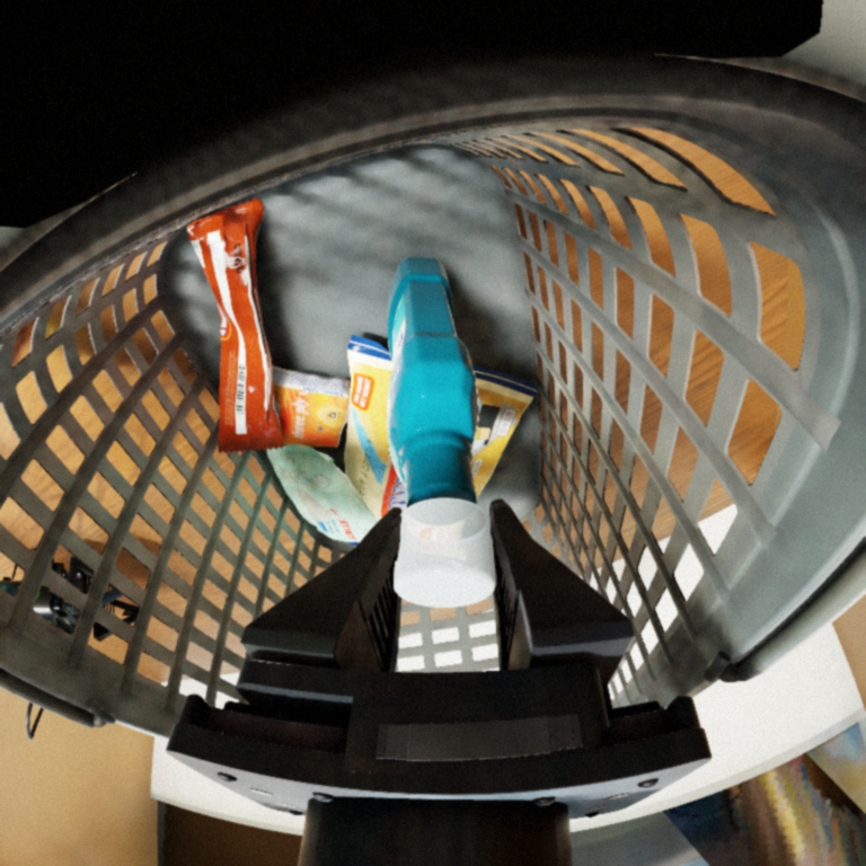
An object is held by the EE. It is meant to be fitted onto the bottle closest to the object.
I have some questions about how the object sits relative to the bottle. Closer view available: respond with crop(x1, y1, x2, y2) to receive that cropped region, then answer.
crop(380, 470, 540, 630)
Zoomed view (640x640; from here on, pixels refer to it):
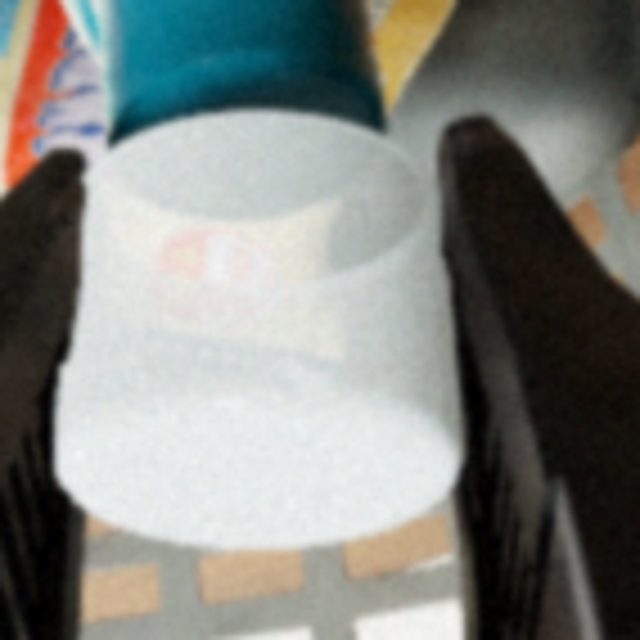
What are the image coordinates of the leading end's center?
[257, 208]
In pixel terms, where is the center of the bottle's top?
[249, 150]
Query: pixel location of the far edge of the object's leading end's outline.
[268, 294]
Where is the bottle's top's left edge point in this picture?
[109, 166]
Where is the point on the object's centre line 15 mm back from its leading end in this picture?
[258, 359]
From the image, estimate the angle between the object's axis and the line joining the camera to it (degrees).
59
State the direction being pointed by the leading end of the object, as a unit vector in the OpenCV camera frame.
[0.01, -0.74, 0.67]
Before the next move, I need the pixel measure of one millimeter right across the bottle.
10.9
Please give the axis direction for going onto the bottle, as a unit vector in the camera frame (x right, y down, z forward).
[-0.08, -0.68, 0.73]
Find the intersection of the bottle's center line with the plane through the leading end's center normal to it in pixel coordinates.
[256, 208]
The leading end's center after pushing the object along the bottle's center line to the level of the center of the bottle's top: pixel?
[250, 150]
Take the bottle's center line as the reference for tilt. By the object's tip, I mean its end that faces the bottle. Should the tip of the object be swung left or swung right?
It should be swung left.
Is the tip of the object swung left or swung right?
It's swung right.
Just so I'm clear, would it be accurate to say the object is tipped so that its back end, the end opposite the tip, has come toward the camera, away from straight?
No
